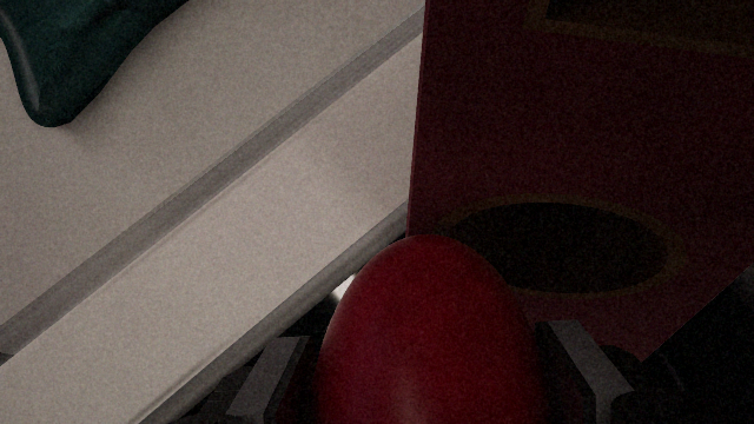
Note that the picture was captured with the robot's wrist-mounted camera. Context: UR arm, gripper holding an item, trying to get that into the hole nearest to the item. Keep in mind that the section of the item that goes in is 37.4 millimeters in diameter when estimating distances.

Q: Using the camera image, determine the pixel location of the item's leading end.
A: [426, 240]
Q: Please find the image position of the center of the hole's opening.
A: [554, 252]
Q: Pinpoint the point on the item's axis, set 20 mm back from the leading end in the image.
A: [428, 348]
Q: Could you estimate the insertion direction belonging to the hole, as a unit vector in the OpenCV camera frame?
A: [0.16, -0.89, 0.44]
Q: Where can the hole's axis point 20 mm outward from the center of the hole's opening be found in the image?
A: [546, 359]
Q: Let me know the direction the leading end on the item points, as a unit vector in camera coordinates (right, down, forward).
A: [0.02, -0.89, 0.46]
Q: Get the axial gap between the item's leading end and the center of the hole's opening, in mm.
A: 2.0 mm
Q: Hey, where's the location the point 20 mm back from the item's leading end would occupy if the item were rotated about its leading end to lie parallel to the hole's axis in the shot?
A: [411, 347]
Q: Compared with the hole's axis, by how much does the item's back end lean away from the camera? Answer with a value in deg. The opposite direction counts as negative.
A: 0
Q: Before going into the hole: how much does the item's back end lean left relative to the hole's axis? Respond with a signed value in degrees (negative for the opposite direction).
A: -9
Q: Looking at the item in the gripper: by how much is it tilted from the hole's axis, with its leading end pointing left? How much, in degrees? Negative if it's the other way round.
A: 9
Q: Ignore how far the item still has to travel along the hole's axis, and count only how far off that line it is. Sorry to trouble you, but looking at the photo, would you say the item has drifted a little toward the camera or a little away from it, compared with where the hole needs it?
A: toward
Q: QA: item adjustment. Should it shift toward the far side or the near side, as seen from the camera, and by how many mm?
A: Far side, 3.6 mm
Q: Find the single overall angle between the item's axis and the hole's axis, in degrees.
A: 9°
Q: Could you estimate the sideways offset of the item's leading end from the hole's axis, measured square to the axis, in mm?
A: 23.1 mm
